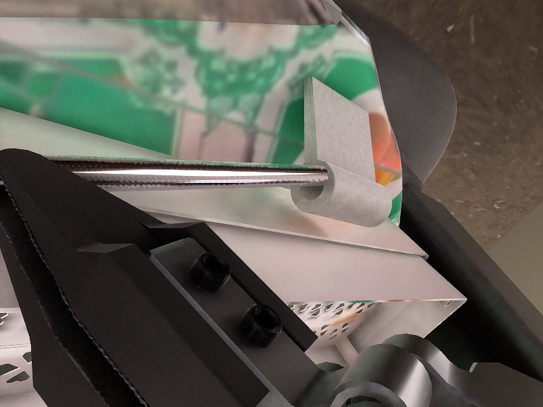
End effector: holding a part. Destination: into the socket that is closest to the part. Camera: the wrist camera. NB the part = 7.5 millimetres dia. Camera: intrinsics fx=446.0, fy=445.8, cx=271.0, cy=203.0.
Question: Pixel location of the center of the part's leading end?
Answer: (319, 175)
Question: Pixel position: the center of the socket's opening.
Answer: (311, 185)
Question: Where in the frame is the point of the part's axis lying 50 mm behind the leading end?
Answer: (234, 175)
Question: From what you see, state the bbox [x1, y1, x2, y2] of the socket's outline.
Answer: [299, 171, 323, 200]
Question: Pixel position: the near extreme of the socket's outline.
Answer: (322, 189)
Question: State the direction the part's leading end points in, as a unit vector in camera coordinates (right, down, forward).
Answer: [0.58, -0.05, 0.81]
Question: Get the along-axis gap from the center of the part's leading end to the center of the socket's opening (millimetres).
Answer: 3.6 mm
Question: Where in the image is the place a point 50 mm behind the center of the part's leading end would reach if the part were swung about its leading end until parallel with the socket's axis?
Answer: (224, 140)
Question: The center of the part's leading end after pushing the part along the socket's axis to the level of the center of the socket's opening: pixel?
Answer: (324, 177)
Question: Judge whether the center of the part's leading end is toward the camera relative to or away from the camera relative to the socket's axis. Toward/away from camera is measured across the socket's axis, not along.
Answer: toward
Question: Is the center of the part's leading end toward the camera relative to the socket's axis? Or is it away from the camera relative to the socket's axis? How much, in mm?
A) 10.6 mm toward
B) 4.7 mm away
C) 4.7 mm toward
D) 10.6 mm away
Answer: C
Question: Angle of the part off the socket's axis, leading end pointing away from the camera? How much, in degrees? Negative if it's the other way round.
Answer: +8.5
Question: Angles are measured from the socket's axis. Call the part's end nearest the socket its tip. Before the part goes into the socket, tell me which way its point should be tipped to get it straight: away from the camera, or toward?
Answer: Toward
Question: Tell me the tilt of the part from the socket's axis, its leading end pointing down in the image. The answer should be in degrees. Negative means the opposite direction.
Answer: -9.8
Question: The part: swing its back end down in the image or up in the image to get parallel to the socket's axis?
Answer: up
